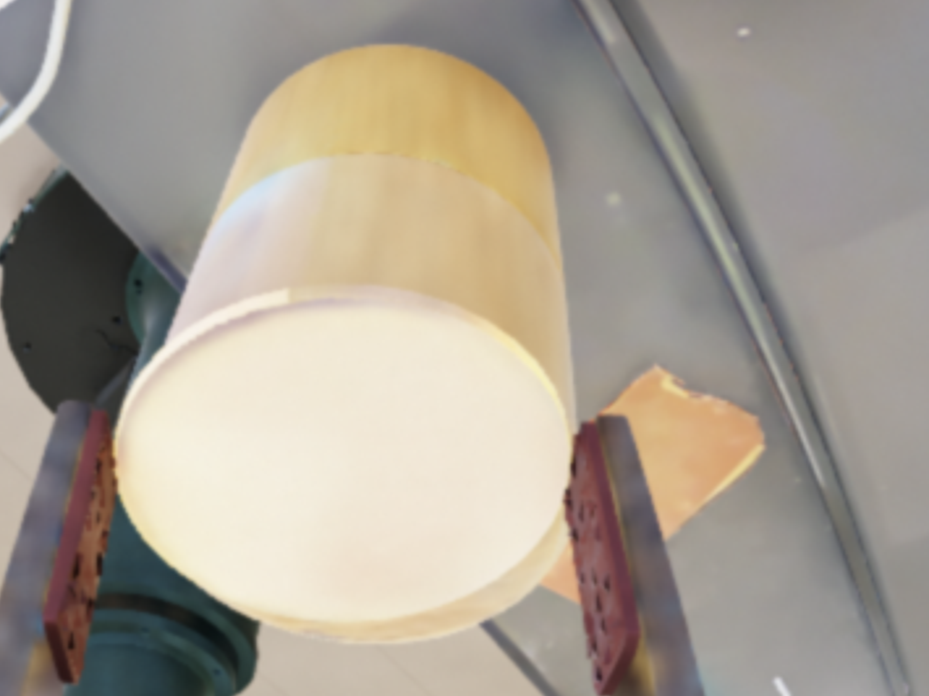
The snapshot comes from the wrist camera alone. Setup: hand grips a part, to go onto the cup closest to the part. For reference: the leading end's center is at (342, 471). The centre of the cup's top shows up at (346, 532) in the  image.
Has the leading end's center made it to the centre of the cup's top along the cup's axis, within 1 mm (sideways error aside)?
no
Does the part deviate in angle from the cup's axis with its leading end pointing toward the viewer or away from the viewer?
away
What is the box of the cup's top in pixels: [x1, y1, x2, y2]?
[151, 379, 548, 646]
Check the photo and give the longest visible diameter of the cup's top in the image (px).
400 px
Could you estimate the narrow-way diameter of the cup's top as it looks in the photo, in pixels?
263 px
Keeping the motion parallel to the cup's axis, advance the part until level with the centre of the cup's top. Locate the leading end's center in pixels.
(348, 433)
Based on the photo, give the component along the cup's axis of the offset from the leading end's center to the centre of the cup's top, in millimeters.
8.8 mm
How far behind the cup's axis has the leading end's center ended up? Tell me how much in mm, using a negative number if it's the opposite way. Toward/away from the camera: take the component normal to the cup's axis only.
-25.0
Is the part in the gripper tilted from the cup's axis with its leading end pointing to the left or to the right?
left
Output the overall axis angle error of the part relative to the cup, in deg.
7°
